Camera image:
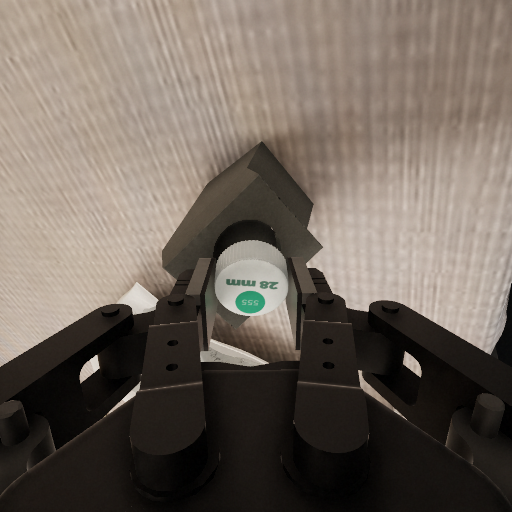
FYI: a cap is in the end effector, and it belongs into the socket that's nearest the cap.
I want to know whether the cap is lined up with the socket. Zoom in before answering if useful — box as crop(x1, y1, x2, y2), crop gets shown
crop(160, 190, 310, 340)
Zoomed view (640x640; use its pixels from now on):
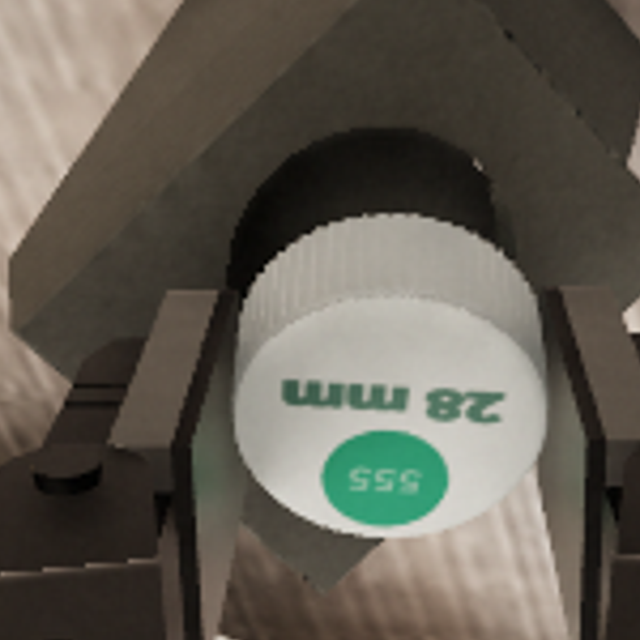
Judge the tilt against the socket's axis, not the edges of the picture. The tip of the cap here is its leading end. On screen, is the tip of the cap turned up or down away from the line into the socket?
up
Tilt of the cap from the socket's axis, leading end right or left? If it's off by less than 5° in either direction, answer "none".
right
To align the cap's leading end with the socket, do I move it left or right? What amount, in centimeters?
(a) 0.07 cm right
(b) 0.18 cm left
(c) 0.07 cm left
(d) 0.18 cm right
d
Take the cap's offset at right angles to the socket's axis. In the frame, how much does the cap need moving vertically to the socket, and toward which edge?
2.3 mm, toward the top edge
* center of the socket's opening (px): [375, 271]
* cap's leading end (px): [390, 341]
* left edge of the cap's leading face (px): [237, 336]
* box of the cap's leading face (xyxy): [237, 211, 542, 458]
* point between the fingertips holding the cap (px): [389, 404]
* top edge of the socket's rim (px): [374, 126]
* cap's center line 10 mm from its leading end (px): [391, 402]
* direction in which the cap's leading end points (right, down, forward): [-0.02, -0.56, 0.83]
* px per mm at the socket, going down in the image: 8.6
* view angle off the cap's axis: 36°
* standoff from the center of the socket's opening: 1.52 cm
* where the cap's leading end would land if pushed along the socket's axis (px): [359, 292]
